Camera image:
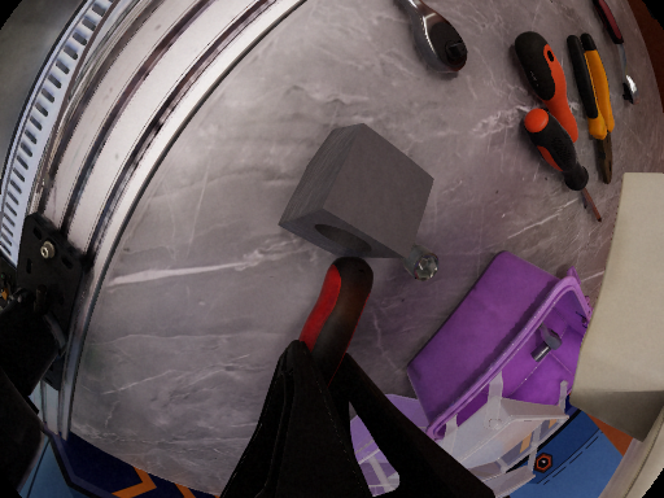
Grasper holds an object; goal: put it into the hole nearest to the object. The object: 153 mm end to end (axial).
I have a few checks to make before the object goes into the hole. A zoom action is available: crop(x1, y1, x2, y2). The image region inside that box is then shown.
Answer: crop(260, 180, 460, 380)
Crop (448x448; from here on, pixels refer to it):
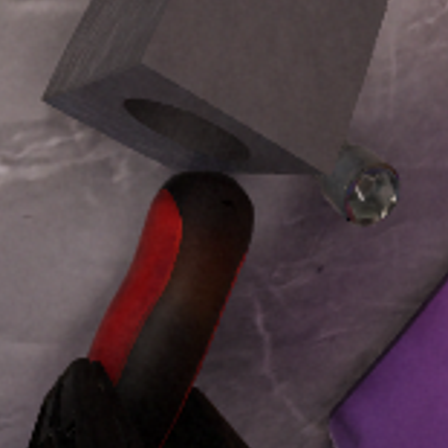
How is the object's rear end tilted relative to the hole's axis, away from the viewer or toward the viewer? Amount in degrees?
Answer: 3° toward
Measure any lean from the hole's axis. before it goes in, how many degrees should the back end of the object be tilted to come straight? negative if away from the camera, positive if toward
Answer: -3°
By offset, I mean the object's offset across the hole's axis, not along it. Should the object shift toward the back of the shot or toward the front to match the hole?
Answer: Toward the front
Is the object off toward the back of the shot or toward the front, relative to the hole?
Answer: Toward the back
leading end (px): (219, 177)
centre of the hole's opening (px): (186, 131)
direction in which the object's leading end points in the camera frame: [0.38, -0.89, 0.25]
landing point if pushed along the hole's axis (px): (227, 158)
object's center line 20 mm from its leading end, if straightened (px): (178, 276)
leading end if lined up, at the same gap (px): (178, 151)
